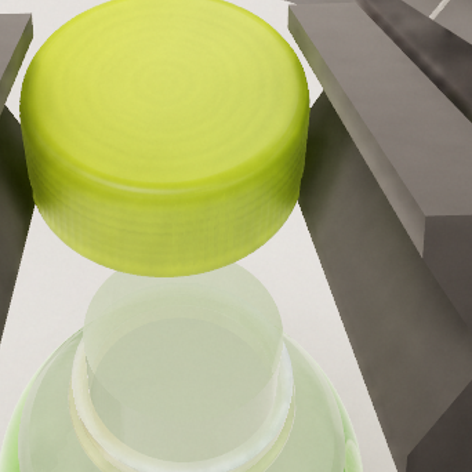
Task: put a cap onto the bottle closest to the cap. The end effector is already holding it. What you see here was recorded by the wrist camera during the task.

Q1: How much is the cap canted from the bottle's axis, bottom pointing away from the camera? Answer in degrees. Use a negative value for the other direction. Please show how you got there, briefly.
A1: If it were straight, the cap would be seen about 41° from end-on
It's seen about 40° from end-on
Its rear end leans 41 - 40 = 1° towards the camera, so its bottom points away from the camera
Final answer: 1

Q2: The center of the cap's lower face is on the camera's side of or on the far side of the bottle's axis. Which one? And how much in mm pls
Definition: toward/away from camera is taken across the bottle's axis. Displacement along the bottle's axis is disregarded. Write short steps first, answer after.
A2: Bottom at (165, 163), bottle at (182, 330)
Gap along the axis ≈ 26.7 mm
Pushed straight on, it lands at (165, 295)
Its miss has a component of 34.6 px away from the camera
Scale that way ≈ 6.55 px/mm
Offset = 34.6 / 6.55 = 5.3 mm
Final answer: Far side, 5.3 mm
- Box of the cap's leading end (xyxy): [29, 66, 303, 278]
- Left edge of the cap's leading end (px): (29, 164)
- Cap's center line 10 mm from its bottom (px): (163, 101)
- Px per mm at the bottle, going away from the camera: 6.7
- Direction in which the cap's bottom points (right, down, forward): [0.04, 0.61, 0.79]
